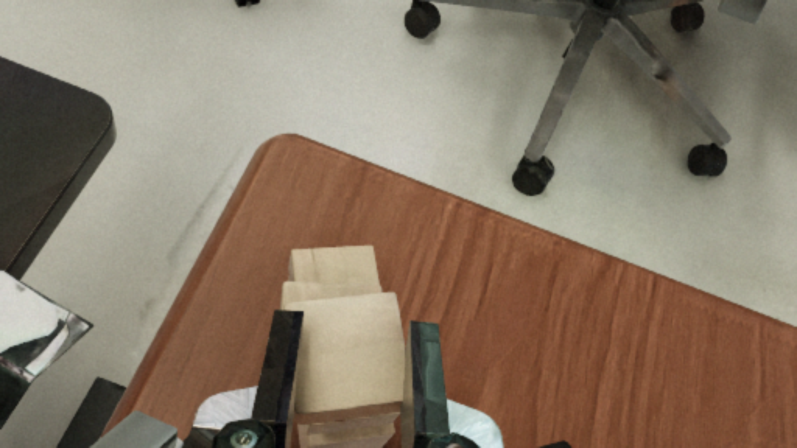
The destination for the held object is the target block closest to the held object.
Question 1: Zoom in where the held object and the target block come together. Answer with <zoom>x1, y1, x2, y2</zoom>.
<zoom>180, 148, 480, 448</zoom>
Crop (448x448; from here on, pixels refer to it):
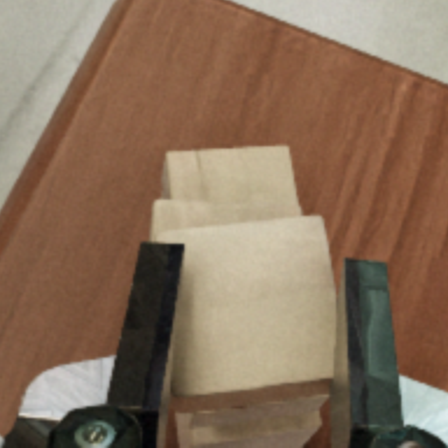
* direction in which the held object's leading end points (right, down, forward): [-0.11, 0.46, 0.88]
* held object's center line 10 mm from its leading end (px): (248, 308)

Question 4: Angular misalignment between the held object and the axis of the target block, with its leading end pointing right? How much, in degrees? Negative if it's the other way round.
4

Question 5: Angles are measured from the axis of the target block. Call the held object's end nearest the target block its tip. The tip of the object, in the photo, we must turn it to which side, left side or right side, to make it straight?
left
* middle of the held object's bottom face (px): (245, 324)

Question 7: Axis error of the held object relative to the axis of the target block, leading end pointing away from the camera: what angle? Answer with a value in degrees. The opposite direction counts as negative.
3

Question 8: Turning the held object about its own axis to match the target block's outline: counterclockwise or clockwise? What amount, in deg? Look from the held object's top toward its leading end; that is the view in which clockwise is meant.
7 degrees clockwise

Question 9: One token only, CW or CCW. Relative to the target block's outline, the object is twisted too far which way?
CCW
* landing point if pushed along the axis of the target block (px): (242, 331)

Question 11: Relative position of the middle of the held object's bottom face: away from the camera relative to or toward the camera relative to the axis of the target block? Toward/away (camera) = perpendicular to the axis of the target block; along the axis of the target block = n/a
toward

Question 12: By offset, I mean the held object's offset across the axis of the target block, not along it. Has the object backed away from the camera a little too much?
No
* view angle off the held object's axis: 16 degrees

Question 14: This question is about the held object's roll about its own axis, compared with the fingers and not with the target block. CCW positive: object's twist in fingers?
+12°
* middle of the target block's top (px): (229, 273)
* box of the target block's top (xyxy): [147, 196, 309, 353]
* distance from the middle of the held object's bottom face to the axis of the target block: 11.6 mm
